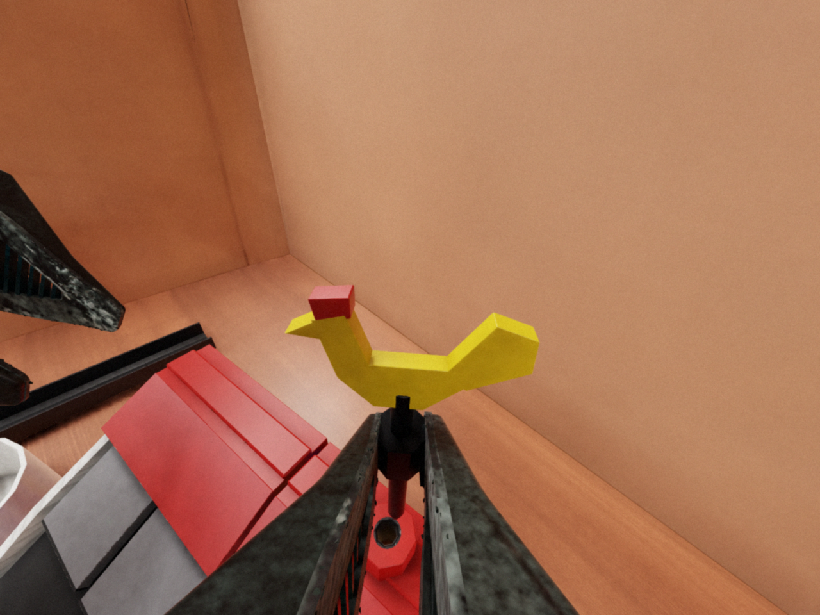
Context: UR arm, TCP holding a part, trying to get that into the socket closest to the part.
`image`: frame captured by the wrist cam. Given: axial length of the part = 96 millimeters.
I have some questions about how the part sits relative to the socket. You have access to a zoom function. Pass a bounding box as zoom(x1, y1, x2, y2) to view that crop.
zoom(340, 480, 440, 580)
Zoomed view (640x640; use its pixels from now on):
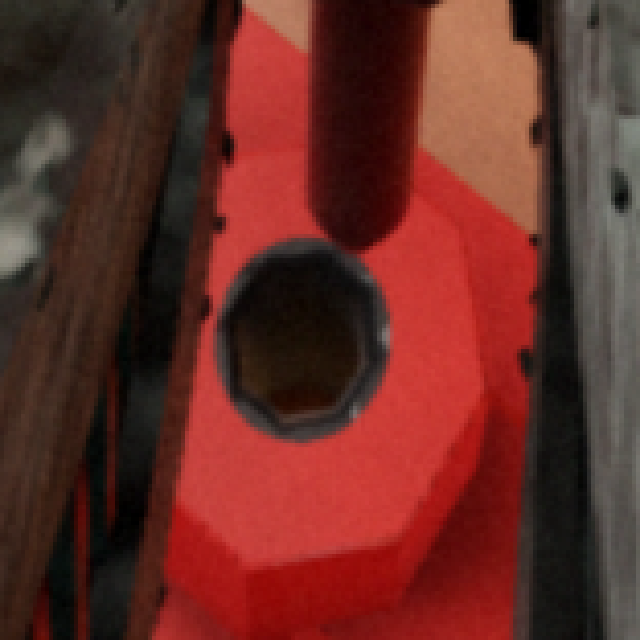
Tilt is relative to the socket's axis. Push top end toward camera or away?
toward
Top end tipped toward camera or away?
away
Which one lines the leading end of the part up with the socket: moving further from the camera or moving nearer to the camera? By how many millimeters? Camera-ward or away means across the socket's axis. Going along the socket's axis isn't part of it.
0.6 mm further
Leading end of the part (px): (355, 232)
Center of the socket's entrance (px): (302, 336)
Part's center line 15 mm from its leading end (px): (363, 107)
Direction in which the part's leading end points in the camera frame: [-0.05, 0.81, 0.58]
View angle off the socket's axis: 18°
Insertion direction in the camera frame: [-0.05, 0.80, 0.60]
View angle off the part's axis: 21°
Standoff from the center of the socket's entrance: 17.9 mm
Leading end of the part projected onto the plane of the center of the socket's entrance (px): (349, 348)
